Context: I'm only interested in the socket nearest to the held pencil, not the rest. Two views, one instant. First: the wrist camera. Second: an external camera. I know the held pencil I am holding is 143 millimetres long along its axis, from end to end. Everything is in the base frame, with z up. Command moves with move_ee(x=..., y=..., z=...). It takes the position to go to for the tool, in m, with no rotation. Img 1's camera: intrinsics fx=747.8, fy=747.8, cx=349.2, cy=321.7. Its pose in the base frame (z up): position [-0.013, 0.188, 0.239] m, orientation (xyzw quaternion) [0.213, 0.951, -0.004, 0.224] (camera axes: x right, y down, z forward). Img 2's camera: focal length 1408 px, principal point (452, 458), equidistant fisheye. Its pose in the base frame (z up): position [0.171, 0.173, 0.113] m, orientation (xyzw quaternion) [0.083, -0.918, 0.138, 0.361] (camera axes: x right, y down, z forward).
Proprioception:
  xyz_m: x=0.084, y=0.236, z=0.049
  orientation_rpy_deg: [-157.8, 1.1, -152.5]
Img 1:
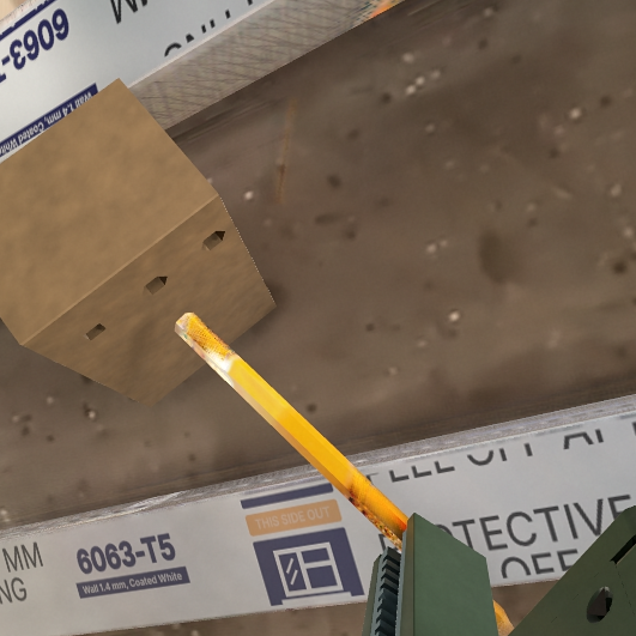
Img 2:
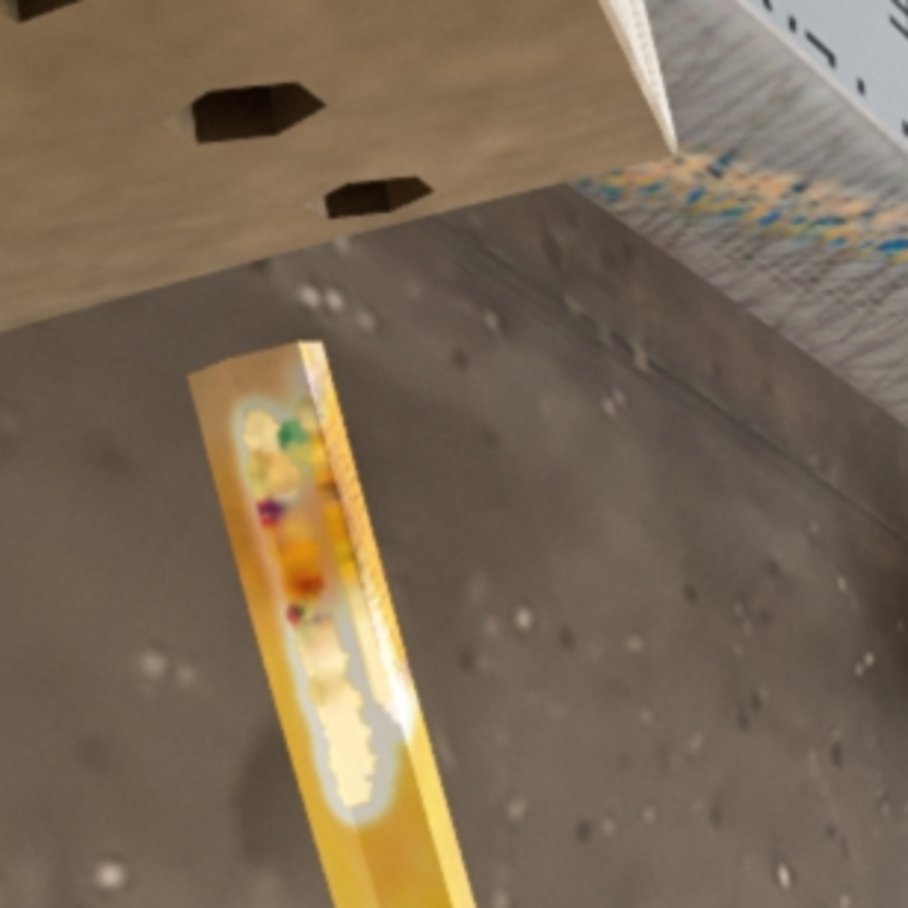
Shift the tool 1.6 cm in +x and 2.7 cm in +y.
move_ee(x=0.100, y=0.263, z=0.049)
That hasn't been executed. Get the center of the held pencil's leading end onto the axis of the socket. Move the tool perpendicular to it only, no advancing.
move_ee(x=0.083, y=0.236, z=0.051)
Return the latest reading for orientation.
[-157.8, 1.1, -152.5]
